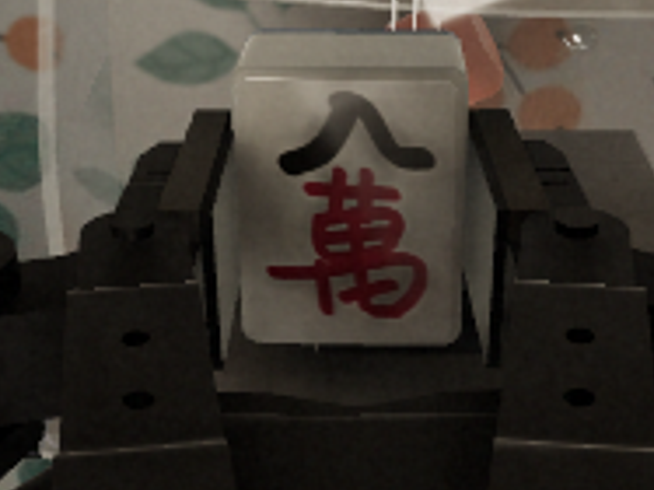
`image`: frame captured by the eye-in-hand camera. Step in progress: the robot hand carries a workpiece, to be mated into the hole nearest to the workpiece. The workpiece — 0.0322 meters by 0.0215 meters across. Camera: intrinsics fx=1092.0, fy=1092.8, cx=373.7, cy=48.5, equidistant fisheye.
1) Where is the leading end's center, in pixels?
(353, 312)
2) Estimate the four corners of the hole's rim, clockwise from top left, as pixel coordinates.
(317, 264), (521, 264), (543, 353), (314, 354)
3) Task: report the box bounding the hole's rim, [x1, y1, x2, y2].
[314, 264, 543, 354]
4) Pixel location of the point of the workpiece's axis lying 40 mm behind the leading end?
(351, 66)
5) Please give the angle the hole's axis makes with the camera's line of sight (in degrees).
53°
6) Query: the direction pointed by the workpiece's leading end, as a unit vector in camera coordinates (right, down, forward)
[0.00, 0.96, 0.28]
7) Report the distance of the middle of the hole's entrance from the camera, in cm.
17.8 cm
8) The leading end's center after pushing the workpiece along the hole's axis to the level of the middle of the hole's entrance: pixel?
(352, 325)
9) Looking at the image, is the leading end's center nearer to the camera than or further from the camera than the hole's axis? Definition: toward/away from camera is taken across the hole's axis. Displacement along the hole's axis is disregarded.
nearer
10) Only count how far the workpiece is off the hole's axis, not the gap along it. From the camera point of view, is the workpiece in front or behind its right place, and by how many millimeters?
In front, 5 mm
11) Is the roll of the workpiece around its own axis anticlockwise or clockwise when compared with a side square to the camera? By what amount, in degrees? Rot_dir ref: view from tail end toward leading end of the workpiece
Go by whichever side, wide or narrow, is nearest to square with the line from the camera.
clockwise, 2°
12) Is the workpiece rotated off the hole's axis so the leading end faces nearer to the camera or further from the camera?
nearer
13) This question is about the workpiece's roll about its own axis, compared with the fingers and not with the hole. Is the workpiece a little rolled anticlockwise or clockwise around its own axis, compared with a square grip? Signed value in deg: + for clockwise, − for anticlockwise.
+2
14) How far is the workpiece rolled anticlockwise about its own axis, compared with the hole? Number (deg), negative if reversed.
-2
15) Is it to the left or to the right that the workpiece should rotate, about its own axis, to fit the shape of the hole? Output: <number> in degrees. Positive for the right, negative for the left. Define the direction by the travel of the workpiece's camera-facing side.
+2
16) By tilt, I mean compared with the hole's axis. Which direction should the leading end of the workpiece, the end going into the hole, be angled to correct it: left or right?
left
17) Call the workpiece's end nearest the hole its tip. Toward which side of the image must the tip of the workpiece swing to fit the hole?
Left
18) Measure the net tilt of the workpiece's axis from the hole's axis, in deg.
8°
